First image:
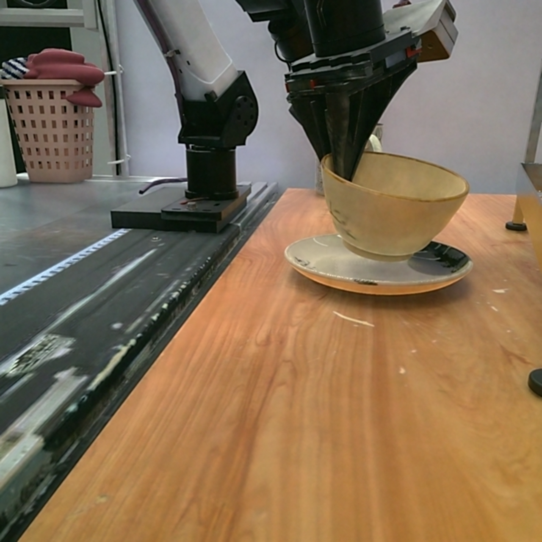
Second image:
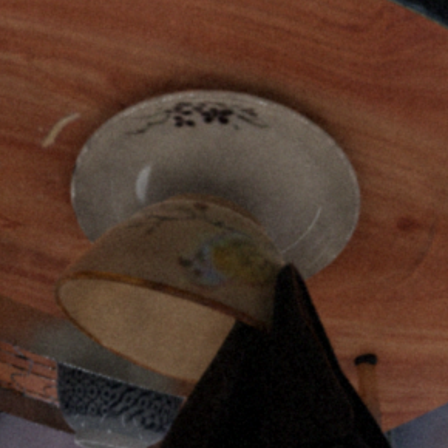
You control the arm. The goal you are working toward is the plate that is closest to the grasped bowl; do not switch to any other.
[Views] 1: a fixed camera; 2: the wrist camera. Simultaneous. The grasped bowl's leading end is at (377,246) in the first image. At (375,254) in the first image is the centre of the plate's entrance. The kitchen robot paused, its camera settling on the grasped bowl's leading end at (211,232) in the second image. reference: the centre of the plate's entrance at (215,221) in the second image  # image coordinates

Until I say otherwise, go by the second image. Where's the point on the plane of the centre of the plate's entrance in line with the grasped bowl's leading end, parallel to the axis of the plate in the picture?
(212,221)
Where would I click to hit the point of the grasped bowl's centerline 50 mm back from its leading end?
(182,320)
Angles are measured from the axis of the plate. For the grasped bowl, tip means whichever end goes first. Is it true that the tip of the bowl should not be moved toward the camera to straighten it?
Yes
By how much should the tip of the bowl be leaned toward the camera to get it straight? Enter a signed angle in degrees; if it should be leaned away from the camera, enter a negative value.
-5°
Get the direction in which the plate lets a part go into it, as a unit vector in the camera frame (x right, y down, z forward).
[0.05, -0.70, 0.71]
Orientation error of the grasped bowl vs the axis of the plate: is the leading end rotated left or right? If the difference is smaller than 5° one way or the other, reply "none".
right
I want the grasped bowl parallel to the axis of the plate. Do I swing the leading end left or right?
left
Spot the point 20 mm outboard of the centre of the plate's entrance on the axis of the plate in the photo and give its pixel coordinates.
(212,251)
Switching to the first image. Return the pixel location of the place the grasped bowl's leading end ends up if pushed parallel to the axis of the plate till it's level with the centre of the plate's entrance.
(376,255)
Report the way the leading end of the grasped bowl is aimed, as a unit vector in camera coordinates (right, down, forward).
[-0.10, 0.88, 0.47]
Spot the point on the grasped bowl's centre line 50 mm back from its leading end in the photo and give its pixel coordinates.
(389,188)
